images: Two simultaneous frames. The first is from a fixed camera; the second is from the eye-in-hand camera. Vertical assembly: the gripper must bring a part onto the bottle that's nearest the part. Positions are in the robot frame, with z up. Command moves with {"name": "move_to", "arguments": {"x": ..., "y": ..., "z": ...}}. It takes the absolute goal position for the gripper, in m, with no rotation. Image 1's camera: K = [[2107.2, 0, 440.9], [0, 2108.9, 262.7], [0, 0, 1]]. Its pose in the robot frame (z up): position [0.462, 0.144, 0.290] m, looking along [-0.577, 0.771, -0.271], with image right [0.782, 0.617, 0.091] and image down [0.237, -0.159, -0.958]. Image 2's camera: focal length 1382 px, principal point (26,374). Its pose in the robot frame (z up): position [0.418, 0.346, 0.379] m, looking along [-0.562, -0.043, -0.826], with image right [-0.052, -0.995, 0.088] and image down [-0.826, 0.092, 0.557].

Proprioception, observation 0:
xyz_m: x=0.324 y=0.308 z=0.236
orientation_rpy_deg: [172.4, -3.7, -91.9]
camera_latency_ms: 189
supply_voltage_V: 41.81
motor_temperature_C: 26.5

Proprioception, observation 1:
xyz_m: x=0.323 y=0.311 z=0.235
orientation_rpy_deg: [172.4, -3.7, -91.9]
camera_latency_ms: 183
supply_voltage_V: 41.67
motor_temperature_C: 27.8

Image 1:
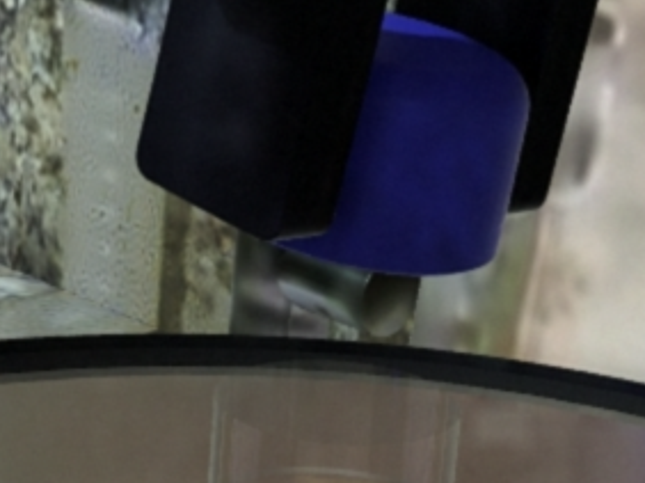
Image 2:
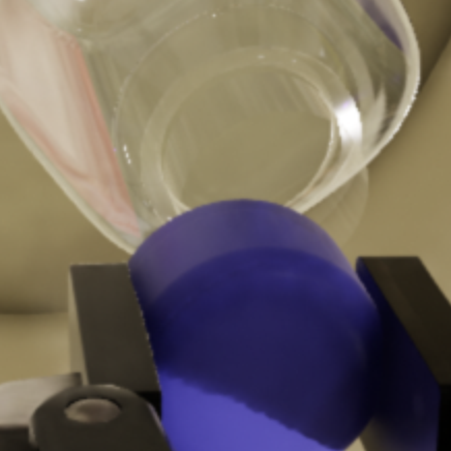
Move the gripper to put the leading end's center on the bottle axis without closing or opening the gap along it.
{"name": "move_to", "arguments": {"x": 0.330, "y": 0.302, "z": 0.235}}
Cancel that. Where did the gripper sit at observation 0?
x=0.324 y=0.308 z=0.236
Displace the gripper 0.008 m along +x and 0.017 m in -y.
{"name": "move_to", "arguments": {"x": 0.331, "y": 0.294, "z": 0.235}}
